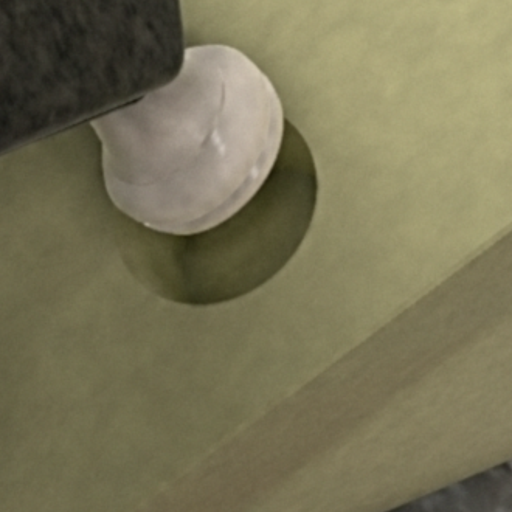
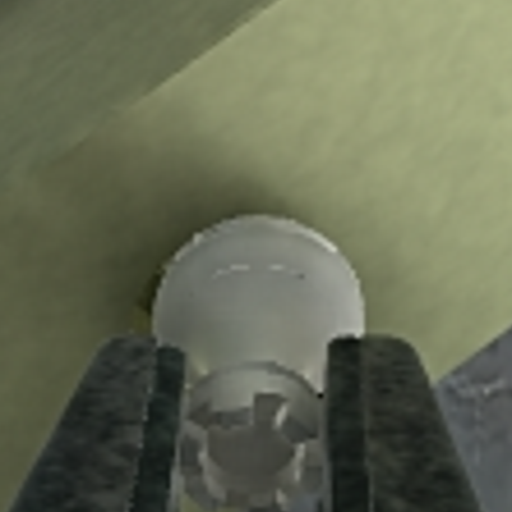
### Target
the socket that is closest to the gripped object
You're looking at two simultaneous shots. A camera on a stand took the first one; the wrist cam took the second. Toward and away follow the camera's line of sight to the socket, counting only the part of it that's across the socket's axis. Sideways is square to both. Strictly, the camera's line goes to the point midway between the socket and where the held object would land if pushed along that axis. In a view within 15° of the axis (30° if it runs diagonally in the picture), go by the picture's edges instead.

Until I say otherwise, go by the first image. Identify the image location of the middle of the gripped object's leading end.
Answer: (209, 152)

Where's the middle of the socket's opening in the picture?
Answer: (211, 197)

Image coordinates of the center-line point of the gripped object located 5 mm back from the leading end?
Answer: (175, 126)

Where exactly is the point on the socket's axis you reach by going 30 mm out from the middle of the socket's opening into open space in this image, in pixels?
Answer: (41, 28)

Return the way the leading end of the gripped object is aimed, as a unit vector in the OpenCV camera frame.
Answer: [0.54, 0.44, 0.72]

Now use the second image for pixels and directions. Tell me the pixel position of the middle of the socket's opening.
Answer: (246, 321)

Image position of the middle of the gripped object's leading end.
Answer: (259, 300)

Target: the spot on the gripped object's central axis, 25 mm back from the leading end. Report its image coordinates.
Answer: (251, 444)

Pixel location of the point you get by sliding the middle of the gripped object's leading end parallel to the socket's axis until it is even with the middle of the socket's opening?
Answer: (252, 287)

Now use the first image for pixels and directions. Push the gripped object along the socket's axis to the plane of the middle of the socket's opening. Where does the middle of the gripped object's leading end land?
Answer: (218, 162)

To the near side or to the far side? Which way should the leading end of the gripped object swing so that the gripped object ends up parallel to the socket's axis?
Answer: far side

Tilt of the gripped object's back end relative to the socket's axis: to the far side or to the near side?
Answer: far side

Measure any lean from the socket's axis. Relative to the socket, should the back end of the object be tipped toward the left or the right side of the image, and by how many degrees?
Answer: Toward the right side, 7.8 degrees

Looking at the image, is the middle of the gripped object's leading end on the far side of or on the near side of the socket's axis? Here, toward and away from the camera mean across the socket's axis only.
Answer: far side

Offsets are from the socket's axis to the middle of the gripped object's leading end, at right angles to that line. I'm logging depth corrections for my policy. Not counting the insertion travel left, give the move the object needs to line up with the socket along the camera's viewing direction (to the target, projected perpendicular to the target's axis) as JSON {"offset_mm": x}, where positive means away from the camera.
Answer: {"offset_mm": -2.4}

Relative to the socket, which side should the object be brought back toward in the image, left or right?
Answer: Left

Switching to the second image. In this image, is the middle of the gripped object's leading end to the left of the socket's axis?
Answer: no

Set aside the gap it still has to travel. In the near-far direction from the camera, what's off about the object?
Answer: It's too near the camera.

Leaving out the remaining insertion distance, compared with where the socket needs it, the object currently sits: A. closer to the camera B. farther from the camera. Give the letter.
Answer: A
